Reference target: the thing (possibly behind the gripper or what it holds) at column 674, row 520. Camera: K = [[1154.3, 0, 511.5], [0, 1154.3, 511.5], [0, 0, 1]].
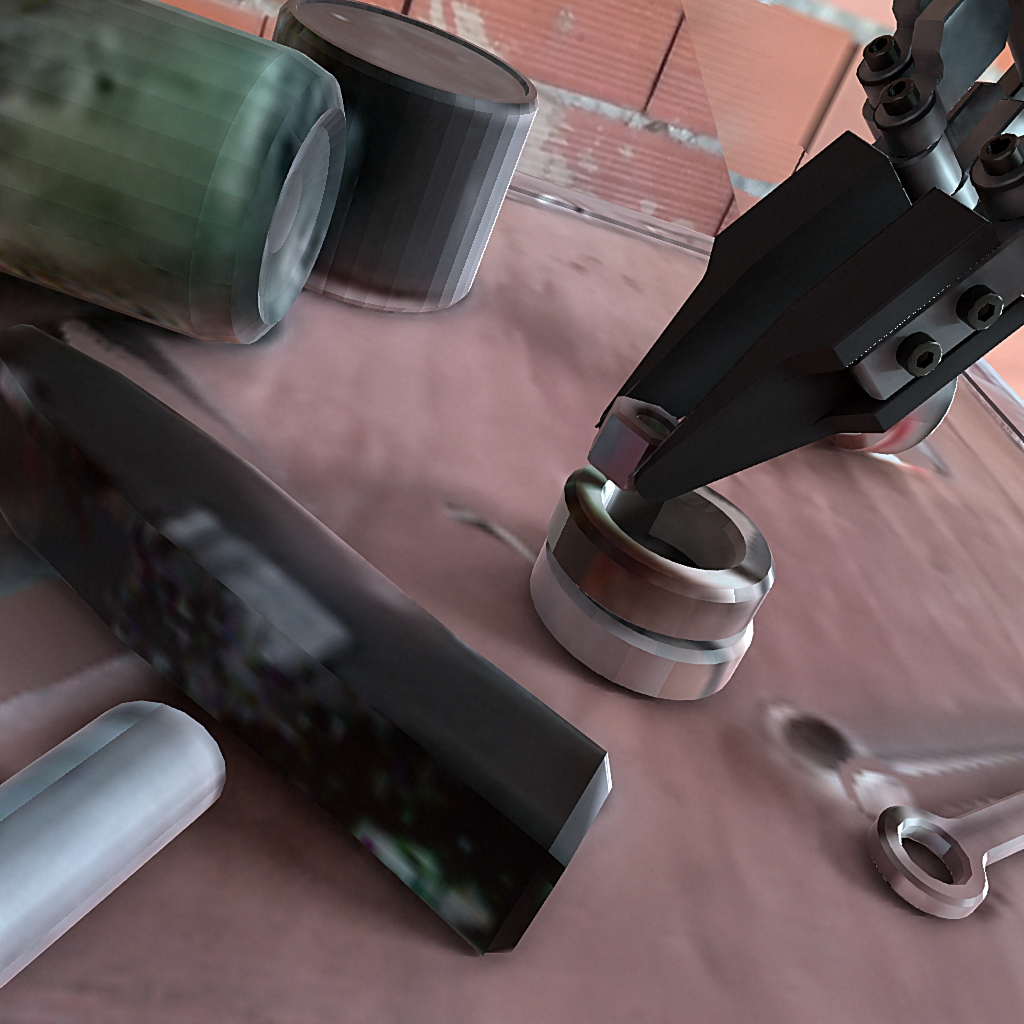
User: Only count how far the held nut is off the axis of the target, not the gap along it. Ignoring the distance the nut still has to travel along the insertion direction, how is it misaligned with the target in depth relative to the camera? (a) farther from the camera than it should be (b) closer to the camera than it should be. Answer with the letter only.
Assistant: b
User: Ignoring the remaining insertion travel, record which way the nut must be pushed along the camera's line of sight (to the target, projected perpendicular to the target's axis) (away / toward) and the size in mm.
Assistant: Away, 4.6 mm
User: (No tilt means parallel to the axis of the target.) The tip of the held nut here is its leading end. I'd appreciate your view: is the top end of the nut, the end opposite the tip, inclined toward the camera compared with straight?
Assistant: No
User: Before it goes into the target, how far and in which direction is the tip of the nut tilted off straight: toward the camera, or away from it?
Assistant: 4° toward the camera
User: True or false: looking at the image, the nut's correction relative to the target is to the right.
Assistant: True
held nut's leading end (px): [626, 472]
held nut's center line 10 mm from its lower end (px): [656, 421]
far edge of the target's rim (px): [687, 489]
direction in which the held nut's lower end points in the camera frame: [-0.42, 0.79, 0.46]
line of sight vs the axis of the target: 62 deg
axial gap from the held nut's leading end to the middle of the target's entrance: 6.4 mm
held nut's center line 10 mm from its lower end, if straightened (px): [651, 421]
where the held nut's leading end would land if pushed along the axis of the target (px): [611, 504]
